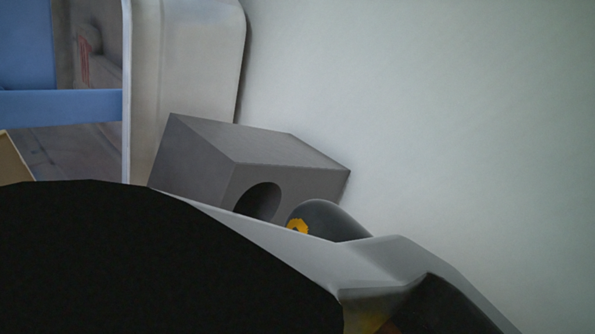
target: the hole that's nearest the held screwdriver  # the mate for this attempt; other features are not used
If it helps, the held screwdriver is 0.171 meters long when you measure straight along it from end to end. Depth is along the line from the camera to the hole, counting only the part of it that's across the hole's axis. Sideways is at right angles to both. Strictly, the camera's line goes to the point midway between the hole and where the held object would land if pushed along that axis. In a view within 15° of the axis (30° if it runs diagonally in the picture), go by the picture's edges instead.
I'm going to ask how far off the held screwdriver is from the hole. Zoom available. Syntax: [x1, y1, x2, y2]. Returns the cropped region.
[160, 70, 370, 280]
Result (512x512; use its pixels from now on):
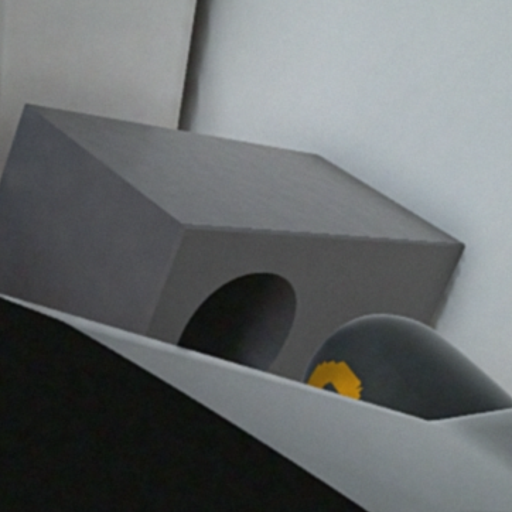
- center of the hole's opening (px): [236, 338]
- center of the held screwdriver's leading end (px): [349, 355]
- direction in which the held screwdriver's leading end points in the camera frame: [-0.52, -0.54, 0.67]
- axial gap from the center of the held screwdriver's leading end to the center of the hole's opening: 21 mm
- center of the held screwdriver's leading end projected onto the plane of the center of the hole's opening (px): [218, 254]
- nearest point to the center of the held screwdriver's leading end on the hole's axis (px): [357, 440]

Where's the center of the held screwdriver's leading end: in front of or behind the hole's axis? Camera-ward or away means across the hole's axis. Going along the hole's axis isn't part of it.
in front

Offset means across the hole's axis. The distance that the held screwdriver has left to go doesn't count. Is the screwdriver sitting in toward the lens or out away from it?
in

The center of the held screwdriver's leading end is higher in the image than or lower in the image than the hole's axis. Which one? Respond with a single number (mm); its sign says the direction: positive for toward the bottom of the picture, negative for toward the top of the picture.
-6

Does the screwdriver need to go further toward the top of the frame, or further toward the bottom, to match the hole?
Further toward the bottom

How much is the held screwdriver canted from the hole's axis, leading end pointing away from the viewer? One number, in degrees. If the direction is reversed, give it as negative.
6

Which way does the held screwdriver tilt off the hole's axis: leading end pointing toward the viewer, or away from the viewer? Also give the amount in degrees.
away, 6°

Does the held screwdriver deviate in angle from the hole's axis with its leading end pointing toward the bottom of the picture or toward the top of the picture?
up

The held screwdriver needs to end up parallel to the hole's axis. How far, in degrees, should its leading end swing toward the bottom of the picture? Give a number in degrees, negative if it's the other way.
10
